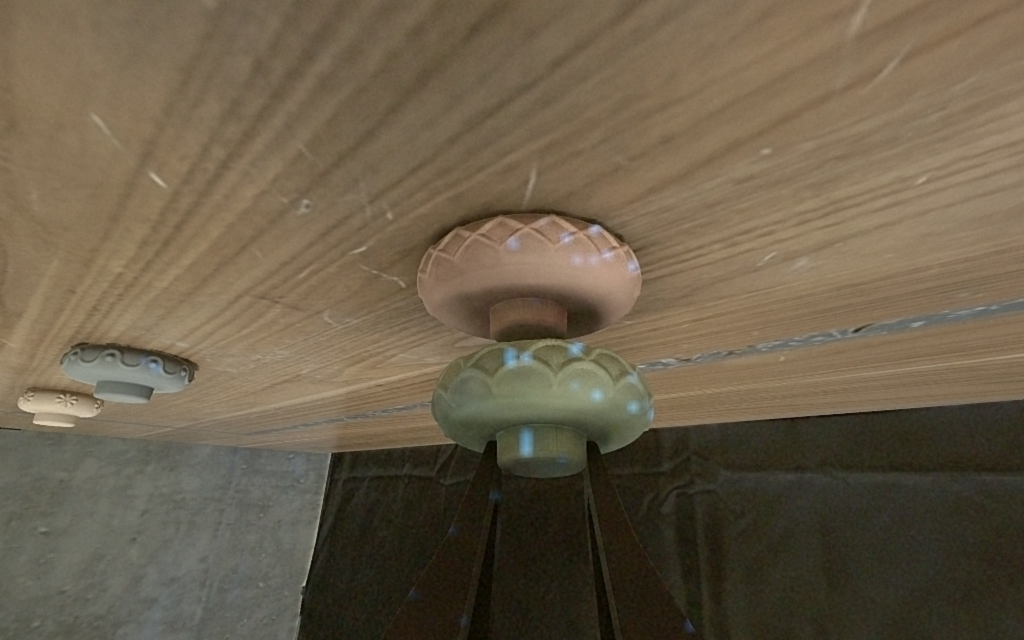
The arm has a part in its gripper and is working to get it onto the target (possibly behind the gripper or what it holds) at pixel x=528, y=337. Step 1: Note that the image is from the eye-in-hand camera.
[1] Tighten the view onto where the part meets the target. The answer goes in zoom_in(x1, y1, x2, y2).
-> zoom_in(430, 230, 710, 510)
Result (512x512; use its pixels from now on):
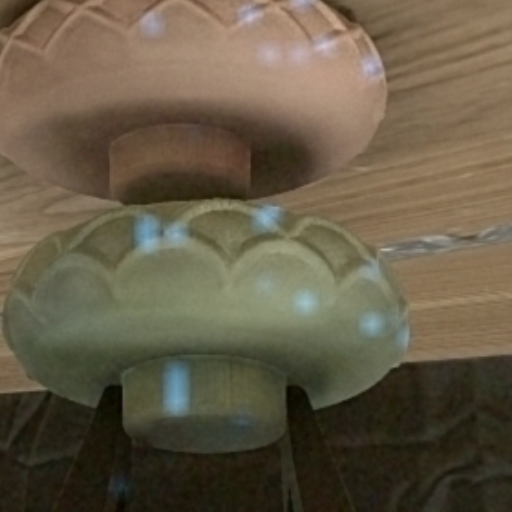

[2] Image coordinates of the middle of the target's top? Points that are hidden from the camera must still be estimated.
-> (179, 197)

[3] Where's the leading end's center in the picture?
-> (202, 281)

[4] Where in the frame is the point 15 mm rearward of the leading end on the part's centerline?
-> (203, 365)

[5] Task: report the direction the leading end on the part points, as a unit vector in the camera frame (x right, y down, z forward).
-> [0.03, -0.84, 0.55]

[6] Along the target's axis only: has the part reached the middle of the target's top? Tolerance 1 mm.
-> No

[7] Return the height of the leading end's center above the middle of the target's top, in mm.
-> 16.1

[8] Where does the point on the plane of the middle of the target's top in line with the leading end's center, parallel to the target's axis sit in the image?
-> (201, 195)

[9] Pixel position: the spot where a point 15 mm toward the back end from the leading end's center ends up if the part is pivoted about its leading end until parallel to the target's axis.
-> (203, 369)

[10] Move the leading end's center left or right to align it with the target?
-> Left

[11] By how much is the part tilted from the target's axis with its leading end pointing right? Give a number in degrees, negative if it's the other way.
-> 0

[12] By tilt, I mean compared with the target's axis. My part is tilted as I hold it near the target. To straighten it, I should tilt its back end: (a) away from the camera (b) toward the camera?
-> a

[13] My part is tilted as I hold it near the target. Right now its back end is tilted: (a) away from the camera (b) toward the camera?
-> b
